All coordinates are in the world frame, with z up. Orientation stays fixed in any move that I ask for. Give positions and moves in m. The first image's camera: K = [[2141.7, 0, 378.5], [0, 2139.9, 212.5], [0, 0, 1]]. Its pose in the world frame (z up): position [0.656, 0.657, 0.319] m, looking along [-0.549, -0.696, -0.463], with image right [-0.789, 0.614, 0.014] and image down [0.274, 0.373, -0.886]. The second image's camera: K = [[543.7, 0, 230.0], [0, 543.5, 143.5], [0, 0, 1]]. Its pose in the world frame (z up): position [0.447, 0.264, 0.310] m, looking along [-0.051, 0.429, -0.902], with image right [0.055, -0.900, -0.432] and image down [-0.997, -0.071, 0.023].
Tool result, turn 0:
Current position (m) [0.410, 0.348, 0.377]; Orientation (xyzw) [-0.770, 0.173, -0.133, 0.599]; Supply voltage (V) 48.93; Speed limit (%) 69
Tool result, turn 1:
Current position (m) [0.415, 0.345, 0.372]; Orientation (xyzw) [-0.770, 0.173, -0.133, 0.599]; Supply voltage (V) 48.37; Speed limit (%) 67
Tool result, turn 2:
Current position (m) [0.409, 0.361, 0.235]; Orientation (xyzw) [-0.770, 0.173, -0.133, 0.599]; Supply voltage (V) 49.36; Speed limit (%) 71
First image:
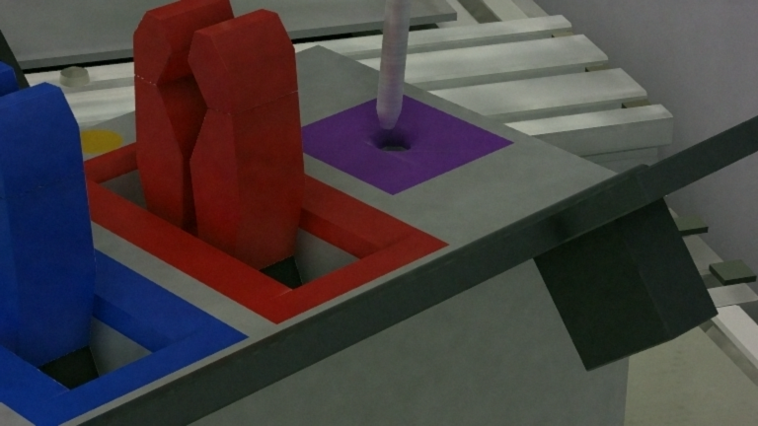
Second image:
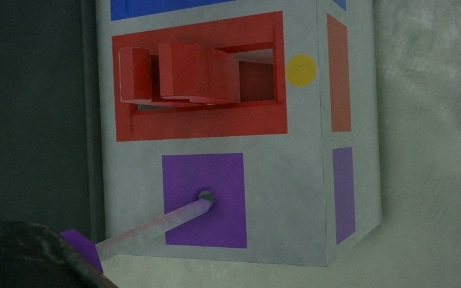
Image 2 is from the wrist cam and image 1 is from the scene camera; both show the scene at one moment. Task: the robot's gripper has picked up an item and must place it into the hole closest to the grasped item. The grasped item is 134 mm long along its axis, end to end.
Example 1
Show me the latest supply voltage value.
49.36 V
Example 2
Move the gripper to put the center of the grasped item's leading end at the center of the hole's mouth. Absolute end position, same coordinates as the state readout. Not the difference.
[0.410, 0.364, 0.233]
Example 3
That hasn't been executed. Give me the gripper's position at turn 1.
[0.415, 0.345, 0.372]
